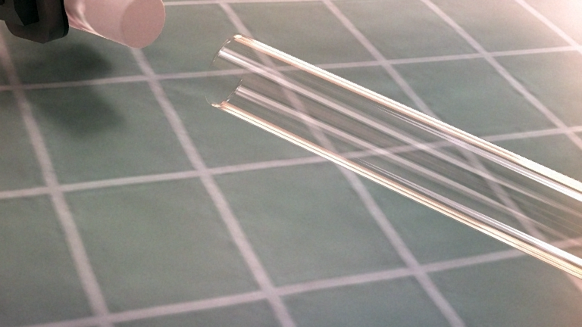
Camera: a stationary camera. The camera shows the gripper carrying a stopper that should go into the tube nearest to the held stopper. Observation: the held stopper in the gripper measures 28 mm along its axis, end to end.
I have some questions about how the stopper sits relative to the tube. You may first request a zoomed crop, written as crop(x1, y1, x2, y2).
crop(80, 0, 340, 260)
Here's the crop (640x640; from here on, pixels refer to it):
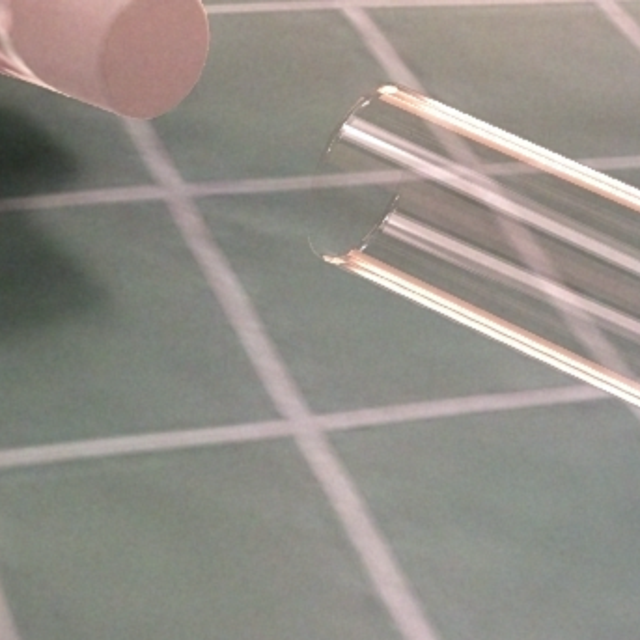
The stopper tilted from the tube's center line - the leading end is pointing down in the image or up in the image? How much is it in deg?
0°
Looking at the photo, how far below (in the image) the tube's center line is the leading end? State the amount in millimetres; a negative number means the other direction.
-2.7
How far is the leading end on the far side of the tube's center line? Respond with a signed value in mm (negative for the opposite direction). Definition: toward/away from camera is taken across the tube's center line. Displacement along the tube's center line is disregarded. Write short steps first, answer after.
Leading end at (157, 52), tube at (361, 171)
Gap along the axis ≈ 30.6 mm
Pushed straight in, it lands at (388, 155)
Its miss has a component of 18.2 px farther from the camera
Scale that way ≈ 4.28 px/mm
Offset = 18.2 / 4.28 = 4.3 mm
Answer: +4.3
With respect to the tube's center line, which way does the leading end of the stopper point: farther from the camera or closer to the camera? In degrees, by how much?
closer, 14°
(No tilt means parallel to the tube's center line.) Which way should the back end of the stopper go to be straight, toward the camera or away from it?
Toward the camera, by 14°.
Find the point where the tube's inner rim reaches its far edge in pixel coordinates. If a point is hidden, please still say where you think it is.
(396, 187)
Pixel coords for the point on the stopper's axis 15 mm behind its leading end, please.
(70, 13)
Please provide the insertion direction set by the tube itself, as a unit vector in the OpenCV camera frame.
[0.84, 0.40, -0.36]
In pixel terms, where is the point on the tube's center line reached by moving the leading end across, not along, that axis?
(128, 65)
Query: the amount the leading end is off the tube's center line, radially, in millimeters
5.0 mm
